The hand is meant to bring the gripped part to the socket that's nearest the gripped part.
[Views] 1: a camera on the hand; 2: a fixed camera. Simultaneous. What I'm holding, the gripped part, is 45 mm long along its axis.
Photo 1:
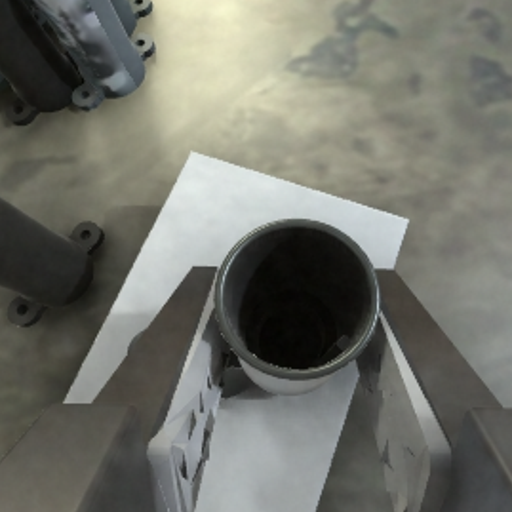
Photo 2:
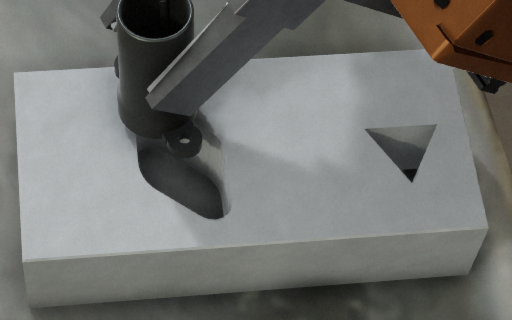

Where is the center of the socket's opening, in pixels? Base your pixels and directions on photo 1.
[217, 344]
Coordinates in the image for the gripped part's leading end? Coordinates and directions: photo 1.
[289, 343]
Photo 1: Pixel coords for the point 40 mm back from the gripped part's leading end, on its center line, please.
[296, 302]
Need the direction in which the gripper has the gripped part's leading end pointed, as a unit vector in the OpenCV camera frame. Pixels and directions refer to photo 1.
[-0.03, 0.29, 0.96]
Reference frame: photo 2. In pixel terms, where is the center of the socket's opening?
[182, 159]
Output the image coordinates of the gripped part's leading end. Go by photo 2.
[157, 106]
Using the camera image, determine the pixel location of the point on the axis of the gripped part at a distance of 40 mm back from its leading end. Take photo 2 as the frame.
[155, 21]
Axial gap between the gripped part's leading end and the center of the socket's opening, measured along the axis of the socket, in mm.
3.8 mm
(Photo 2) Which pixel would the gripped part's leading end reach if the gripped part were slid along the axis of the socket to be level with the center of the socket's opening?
[157, 112]
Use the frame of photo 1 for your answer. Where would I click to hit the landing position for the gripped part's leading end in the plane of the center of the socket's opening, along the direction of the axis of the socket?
[290, 345]
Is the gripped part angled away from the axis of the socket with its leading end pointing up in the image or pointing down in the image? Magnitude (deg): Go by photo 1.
0°
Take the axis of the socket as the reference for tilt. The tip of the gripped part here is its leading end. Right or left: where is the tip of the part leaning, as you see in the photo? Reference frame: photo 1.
left
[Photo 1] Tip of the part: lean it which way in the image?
Right
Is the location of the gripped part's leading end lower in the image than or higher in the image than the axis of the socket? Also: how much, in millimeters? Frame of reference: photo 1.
Lower, 0.3 mm
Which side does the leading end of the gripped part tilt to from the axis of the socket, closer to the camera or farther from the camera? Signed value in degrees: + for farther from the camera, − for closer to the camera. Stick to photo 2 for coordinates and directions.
-3
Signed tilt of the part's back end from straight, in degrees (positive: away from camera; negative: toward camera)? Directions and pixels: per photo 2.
+3°
